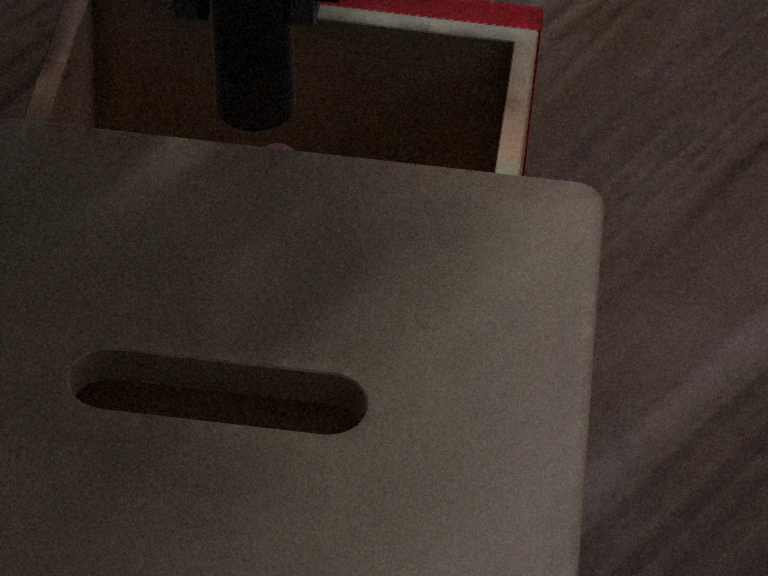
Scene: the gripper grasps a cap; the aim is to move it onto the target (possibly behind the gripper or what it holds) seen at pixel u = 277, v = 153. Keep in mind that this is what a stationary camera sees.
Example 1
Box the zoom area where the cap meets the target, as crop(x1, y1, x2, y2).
crop(140, 0, 390, 250)
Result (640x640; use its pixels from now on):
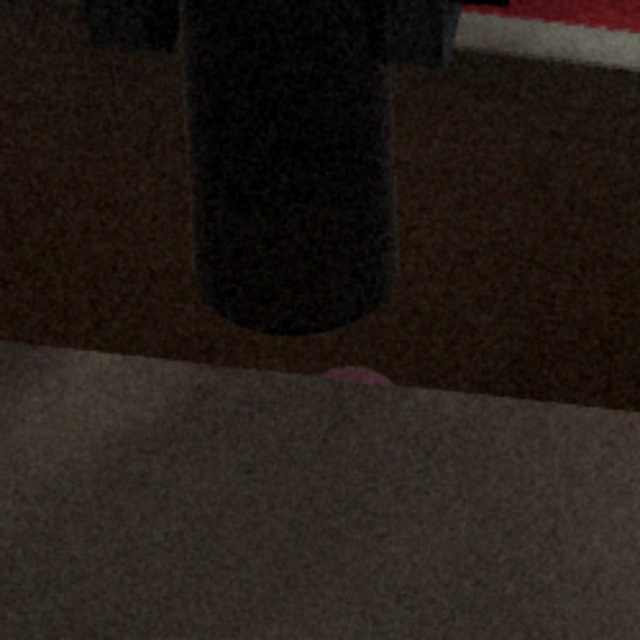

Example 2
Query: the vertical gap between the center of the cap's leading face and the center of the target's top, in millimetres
15 mm

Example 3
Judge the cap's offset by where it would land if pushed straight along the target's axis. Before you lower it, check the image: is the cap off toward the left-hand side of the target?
Yes

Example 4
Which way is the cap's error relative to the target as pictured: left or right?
Left

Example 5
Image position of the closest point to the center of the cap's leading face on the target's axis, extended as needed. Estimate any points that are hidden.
(356, 268)

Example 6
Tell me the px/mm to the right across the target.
10.9

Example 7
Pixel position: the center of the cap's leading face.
(296, 267)

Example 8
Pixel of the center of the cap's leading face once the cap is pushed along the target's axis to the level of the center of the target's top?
(292, 393)

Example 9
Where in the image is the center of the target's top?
(351, 393)

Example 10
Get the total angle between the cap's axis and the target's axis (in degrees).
3°
